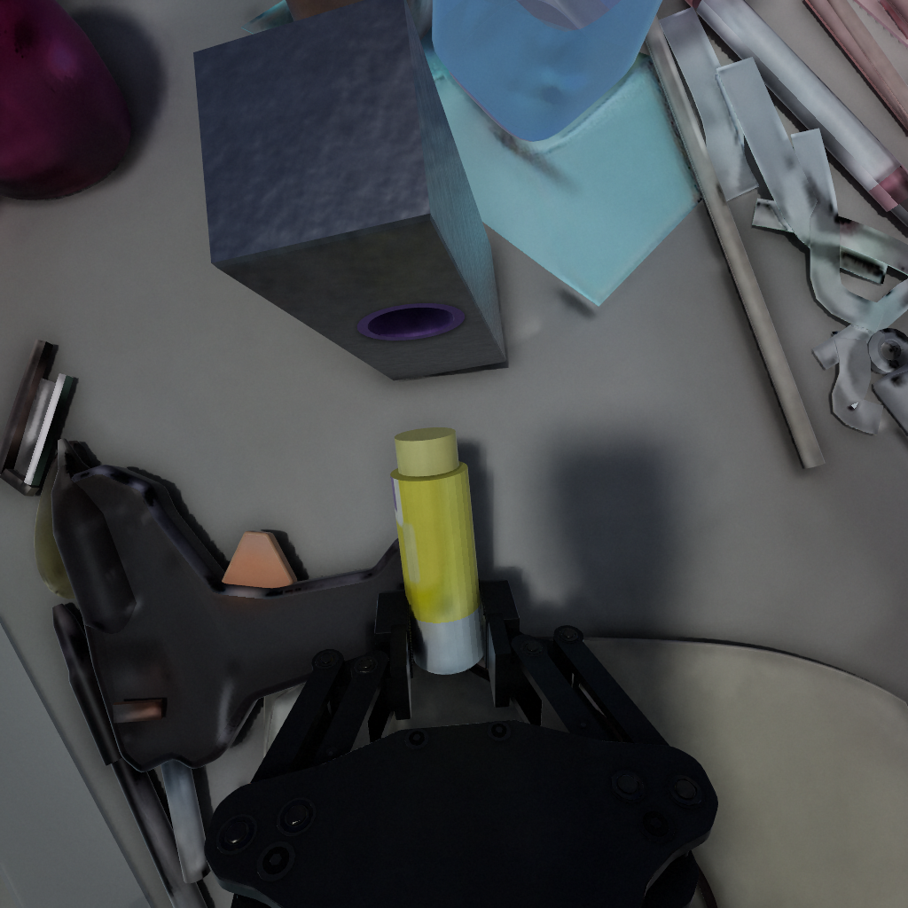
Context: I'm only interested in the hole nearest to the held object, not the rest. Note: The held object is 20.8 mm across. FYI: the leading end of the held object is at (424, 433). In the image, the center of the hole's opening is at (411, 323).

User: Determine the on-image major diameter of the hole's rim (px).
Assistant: 87 px
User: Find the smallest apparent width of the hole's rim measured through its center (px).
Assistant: 29 px
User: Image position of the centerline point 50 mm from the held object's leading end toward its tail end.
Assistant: (443, 606)
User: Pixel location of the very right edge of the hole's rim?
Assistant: (454, 318)
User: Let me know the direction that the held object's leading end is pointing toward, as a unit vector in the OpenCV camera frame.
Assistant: [-0.10, -0.97, -0.23]
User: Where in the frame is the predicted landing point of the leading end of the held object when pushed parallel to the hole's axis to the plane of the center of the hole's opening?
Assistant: (413, 336)
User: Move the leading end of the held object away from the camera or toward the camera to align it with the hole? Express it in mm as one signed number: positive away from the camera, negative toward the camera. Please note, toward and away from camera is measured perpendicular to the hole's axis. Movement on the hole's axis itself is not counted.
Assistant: -10.8
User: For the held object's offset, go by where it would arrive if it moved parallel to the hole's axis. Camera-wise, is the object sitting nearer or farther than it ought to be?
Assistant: farther
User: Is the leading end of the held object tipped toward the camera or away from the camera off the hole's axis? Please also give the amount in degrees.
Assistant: Toward, 19 deg
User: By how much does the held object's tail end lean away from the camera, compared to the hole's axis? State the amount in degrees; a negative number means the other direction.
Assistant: 19
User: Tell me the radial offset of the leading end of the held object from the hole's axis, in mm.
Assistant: 10.8 mm
